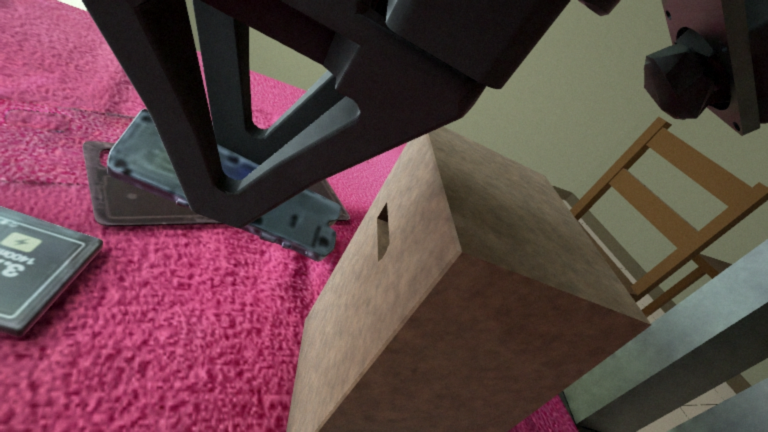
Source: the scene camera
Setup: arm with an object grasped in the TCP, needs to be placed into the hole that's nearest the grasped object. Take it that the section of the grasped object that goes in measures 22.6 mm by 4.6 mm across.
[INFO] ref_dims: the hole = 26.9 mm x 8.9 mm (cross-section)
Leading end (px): [336, 235]
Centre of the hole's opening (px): [382, 231]
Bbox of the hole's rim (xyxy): [376, 201, 389, 264]
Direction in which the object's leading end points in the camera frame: [0.84, 0.41, 0.35]
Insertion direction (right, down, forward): [0.89, 0.35, 0.28]
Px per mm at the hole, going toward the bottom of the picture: 2.7
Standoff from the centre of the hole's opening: 17.2 mm
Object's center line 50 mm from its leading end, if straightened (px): [178, 178]
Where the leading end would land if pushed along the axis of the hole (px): [382, 251]

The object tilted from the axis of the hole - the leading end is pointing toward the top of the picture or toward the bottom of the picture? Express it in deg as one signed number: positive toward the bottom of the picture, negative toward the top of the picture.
+4

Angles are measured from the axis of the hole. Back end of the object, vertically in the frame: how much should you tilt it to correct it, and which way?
4°, down

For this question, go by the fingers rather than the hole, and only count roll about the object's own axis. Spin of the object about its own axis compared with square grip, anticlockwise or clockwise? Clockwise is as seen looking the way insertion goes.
Clockwise

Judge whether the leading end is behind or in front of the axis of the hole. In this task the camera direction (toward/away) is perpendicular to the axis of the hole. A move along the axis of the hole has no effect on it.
In front

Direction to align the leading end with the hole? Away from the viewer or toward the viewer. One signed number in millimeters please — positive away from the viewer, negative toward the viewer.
+8.6

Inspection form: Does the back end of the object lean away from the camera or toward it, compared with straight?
The back end leans 4° toward the camera.

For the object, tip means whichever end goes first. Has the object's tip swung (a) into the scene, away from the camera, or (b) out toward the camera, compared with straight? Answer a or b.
a

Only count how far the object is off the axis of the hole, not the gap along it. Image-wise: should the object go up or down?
Up

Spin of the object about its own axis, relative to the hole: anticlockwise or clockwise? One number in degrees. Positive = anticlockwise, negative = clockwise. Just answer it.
-22
